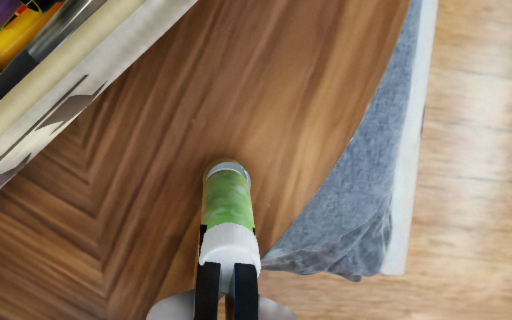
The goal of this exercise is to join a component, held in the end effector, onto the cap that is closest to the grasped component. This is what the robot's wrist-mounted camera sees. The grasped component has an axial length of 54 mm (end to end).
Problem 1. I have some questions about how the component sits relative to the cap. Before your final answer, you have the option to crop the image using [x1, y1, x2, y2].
[160, 150, 330, 320]
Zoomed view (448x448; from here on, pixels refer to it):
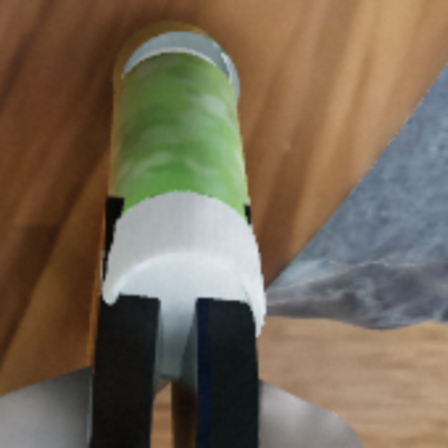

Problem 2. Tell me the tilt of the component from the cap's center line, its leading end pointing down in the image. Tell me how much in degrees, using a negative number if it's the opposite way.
-17

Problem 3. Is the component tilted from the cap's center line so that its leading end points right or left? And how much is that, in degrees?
right, 6 degrees

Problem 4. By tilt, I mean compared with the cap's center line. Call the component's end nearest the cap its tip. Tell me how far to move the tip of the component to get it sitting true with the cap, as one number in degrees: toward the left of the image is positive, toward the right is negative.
6°
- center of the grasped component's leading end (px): [174, 92]
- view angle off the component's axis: 28 degrees
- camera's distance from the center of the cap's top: 19.3 cm
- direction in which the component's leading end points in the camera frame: [-0.06, -0.42, 0.90]

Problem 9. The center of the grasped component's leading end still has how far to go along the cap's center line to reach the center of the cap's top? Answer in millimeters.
Can't tell exactly when looking along the axis: about 0 to 14 mm. A side view would help.
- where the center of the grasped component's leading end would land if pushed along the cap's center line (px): [171, 88]
